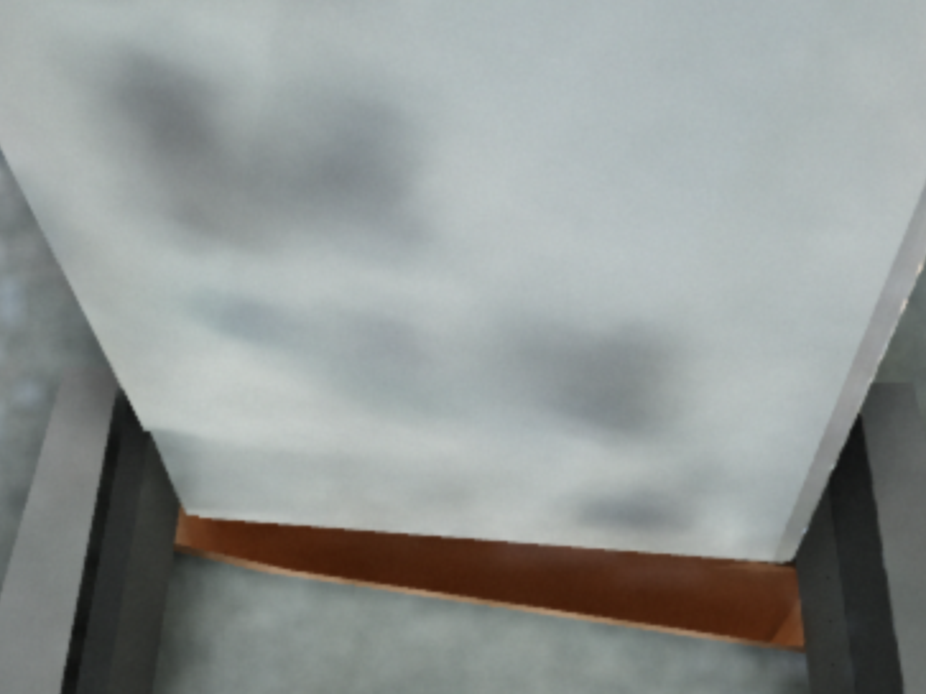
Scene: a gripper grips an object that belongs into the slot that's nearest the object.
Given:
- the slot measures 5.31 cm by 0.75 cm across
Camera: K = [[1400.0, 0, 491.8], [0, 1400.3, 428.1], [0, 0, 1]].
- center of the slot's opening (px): x=492, y=560
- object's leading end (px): x=489, y=526
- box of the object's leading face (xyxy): [189, 488, 796, 565]
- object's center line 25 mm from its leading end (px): x=479, y=367
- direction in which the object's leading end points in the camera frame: [0.02, 0.47, 0.88]
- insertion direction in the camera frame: [-0.03, 0.46, 0.89]
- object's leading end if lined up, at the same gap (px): x=493, y=544
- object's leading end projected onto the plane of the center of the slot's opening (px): x=488, y=542
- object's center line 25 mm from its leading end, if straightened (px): x=501, y=374

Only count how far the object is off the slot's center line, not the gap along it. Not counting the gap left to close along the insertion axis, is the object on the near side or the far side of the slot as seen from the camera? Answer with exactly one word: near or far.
far

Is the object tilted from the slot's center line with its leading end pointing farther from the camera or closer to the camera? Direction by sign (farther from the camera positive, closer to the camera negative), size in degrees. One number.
-1

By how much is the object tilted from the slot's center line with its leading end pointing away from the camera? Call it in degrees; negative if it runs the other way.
-1

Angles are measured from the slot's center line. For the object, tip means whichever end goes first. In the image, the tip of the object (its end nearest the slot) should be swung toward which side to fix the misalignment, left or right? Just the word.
left

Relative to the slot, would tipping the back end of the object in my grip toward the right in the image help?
Yes

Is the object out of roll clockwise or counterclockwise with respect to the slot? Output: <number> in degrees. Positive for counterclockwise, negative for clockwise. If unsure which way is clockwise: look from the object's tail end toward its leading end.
3

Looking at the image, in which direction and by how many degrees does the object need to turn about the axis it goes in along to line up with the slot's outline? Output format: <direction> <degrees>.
clockwise 3
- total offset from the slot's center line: 2 mm
